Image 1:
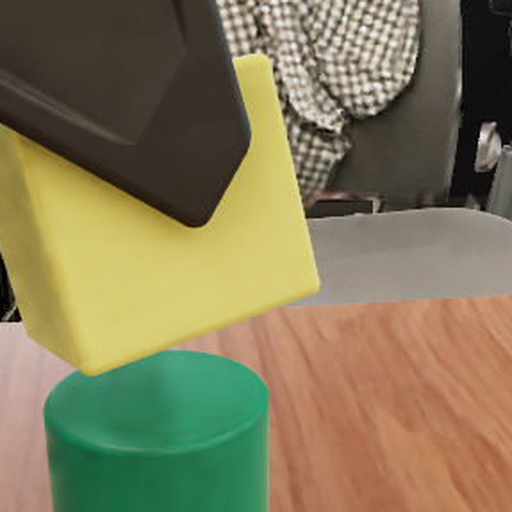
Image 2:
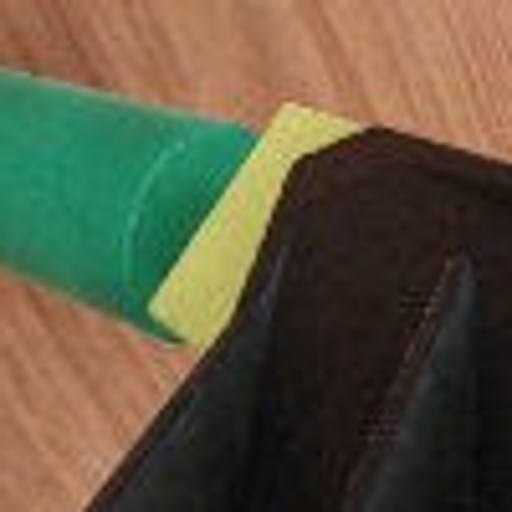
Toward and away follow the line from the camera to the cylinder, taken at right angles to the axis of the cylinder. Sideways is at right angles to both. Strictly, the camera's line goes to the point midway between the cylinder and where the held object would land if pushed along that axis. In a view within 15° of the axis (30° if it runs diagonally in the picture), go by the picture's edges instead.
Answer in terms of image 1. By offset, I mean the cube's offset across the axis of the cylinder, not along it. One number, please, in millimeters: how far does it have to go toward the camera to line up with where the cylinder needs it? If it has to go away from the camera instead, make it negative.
-2 mm

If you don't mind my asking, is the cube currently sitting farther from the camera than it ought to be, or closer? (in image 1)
closer

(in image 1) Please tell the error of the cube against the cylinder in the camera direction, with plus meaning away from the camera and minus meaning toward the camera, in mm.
-2 mm

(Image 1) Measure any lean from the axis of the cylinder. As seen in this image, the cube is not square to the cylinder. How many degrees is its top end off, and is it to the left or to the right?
13 degrees, to the left

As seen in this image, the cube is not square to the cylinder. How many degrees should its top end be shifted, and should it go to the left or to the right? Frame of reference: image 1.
13 degrees, to the right

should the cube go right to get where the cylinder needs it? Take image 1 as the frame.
no

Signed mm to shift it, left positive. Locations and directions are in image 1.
2 mm

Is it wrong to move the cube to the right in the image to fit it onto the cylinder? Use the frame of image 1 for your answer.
Yes

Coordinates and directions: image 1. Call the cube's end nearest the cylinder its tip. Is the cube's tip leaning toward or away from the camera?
It's leaning toward the camera.

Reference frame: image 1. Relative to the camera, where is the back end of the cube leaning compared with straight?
Away from the camera
